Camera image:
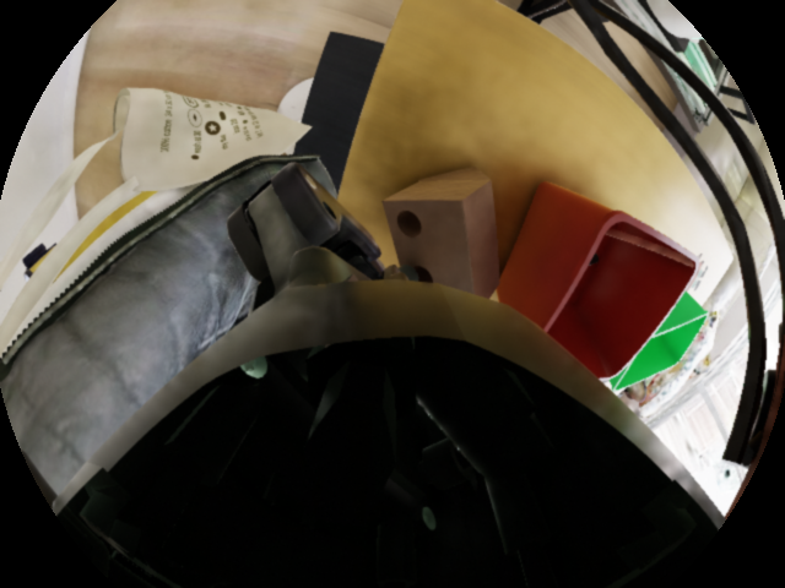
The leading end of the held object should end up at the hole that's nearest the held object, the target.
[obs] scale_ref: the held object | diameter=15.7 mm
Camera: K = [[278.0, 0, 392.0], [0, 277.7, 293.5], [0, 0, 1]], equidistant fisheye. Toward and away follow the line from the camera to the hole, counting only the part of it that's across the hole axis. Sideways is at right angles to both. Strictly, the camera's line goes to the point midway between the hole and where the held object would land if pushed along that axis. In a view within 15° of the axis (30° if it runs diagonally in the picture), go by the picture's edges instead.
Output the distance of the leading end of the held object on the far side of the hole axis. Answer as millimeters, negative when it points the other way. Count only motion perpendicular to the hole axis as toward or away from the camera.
+4.7

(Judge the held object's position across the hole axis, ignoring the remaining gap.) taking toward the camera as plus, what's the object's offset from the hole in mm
-4.7 mm

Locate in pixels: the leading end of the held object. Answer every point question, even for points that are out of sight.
[409, 274]

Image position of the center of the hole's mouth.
[421, 277]

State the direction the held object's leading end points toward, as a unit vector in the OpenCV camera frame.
[0.56, -0.54, 0.63]

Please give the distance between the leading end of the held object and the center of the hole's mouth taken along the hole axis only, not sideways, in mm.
1.8

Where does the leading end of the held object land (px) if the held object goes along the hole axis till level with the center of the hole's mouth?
[410, 272]
